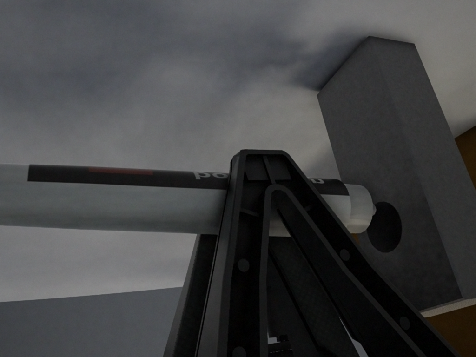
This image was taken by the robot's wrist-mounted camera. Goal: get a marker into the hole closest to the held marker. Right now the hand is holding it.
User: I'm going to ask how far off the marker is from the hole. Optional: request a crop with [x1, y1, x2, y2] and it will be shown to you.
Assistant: [240, 110, 430, 300]
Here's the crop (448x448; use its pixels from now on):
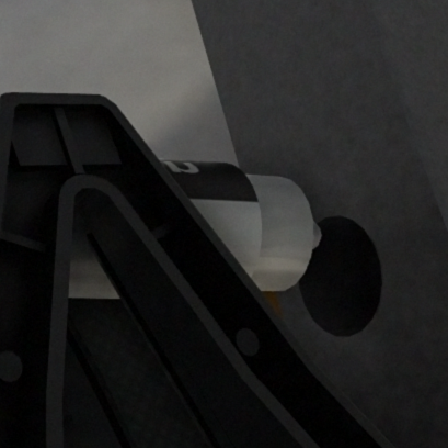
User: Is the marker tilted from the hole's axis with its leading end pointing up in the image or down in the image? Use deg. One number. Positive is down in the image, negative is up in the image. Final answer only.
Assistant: +3
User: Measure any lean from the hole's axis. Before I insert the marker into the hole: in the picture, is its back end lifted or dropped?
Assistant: Lifted
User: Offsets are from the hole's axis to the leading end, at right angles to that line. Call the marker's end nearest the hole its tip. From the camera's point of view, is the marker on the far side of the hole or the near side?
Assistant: The near side
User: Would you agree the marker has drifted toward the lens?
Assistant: Yes
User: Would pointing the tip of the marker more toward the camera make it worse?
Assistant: Yes
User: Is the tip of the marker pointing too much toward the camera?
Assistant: Yes
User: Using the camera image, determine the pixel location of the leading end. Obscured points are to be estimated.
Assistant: (317, 235)
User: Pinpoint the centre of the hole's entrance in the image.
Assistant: (337, 276)
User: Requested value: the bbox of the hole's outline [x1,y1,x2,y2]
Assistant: [298, 216, 381, 336]
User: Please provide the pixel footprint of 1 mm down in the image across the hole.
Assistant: 8.0
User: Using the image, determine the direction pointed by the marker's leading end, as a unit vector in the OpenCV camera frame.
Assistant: [0.92, 0.06, 0.38]
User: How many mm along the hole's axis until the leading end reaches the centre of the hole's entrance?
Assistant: 4 mm
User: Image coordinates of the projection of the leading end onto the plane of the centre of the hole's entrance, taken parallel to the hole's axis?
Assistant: (344, 234)
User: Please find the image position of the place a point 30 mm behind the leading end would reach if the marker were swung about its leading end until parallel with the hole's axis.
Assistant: (106, 239)
